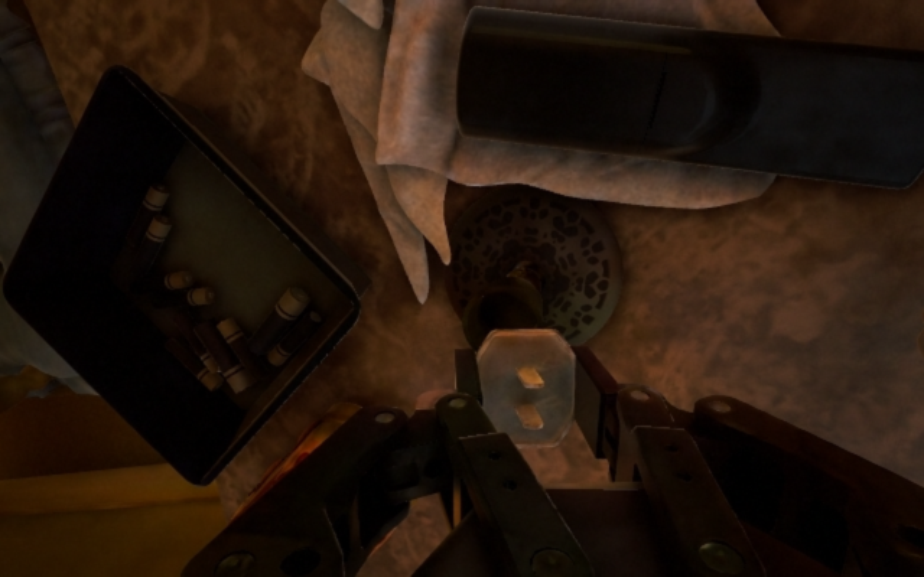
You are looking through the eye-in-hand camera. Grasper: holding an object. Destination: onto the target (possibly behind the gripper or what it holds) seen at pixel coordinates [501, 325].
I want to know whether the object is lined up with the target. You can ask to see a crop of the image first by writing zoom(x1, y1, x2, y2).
zoom(370, 210, 610, 450)
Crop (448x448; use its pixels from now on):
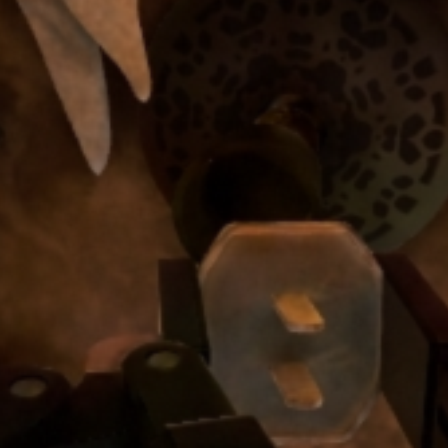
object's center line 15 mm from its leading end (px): [302, 358]
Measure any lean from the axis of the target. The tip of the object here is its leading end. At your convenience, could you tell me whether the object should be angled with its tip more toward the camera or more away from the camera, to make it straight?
Toward
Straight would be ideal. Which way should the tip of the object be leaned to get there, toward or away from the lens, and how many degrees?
Toward the lens, 14°
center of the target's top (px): [245, 215]
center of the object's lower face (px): [286, 330]
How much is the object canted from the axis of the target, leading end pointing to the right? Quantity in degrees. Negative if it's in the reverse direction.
-13
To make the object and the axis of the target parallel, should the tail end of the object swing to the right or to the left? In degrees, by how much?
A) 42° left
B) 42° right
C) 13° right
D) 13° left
D
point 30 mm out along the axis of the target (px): [215, 274]
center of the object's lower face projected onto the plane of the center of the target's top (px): [296, 294]
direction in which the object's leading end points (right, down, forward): [-0.05, -0.11, 0.99]
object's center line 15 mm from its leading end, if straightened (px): [274, 370]
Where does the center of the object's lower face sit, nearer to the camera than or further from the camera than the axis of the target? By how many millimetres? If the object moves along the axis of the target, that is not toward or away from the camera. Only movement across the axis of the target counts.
further, 11.6 mm
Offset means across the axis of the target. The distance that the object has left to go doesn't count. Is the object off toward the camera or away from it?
away
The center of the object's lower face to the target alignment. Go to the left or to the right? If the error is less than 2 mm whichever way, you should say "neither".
left
